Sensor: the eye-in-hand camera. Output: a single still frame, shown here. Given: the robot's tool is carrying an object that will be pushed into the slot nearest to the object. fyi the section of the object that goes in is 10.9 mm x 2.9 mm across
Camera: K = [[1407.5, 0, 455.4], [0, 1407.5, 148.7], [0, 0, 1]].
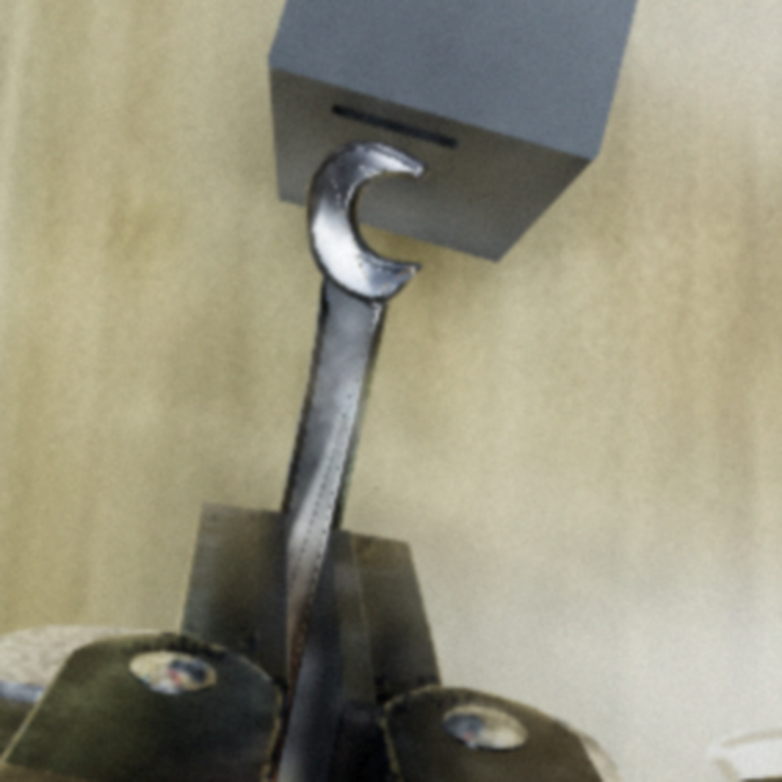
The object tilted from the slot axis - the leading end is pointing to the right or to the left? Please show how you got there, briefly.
Leading end at (385, 143)
30 mm back along its center line: (312, 489)
If it were straight, that would be at (283, 496)
The difference has a component of 27.0 px to the right
At about 12.22 px/mm, that's 27.0 / 12.22 = 2.2 mm
Its back end leans asin(2.2 / 30) = 4° that way, so its leading end points to the left
Final answer: Left

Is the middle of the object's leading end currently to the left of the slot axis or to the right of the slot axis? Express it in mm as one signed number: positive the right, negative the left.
-0.4

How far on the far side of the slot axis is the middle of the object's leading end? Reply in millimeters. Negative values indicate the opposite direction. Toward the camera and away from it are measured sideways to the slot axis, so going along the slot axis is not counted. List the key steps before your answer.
Leading end at (385, 143), slot at (395, 127)
Gap along the axis ≈ 2.5 mm
Pushed straight in, it lands at (393, 115)
Its miss has a component of 10.4 px nearer to the camera
Scale that way ≈ 2.93 px/mm
Offset = 10.4 / 2.93 = 3.5 mm
Final answer: -3.5

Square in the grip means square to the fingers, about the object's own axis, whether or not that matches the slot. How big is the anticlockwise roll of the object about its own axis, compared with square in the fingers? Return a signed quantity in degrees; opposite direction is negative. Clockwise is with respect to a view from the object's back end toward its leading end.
13

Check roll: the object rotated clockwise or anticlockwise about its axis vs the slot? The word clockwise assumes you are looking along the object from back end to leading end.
Anticlockwise

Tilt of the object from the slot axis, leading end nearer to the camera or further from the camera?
Nearer

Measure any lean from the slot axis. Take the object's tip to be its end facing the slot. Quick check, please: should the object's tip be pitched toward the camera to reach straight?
No

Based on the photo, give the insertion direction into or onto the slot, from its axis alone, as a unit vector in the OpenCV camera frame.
[0.26, -0.93, 0.25]

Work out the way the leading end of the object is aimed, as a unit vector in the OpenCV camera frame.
[0.21, -0.98, -0.01]

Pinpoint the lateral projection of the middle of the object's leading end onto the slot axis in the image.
(388, 153)
